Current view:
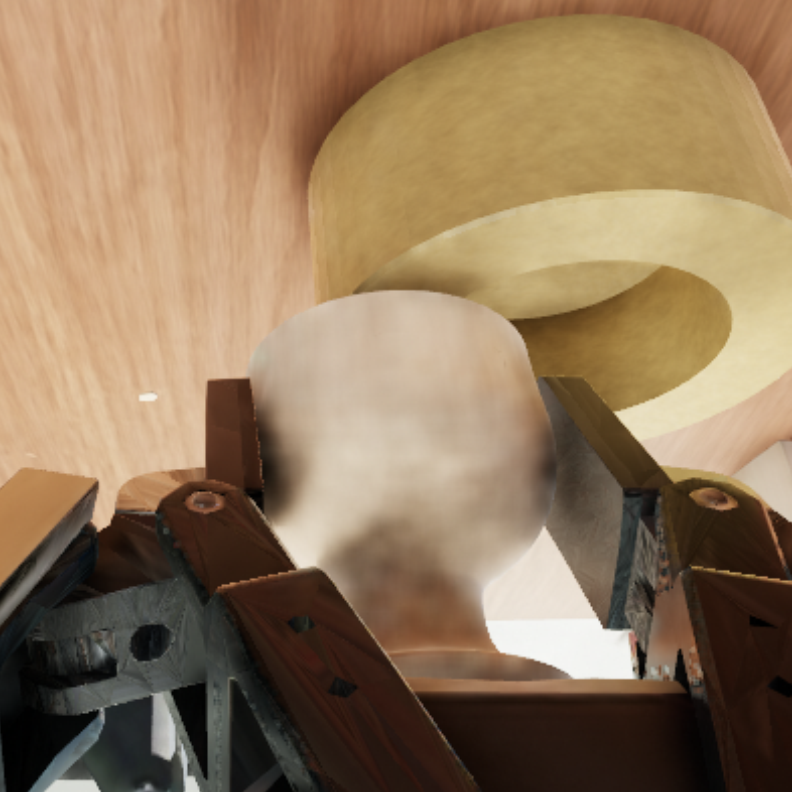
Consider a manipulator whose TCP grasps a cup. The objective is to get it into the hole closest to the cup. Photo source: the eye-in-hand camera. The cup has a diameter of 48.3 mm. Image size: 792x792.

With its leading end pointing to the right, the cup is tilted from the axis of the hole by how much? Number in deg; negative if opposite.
-1
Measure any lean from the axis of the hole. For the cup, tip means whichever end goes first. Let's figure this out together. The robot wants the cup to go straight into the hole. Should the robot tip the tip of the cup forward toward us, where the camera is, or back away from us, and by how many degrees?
Forward toward us, 3 degrees.
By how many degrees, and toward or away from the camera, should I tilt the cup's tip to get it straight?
3 degrees, toward the camera.
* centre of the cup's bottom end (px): (384, 373)
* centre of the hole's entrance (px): (565, 352)
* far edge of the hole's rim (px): (567, 421)
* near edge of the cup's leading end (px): (359, 291)
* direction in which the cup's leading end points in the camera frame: [0.01, -0.78, 0.63]
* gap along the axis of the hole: 2.5 mm
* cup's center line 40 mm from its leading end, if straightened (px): (411, 614)
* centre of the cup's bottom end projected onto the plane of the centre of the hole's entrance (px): (382, 360)
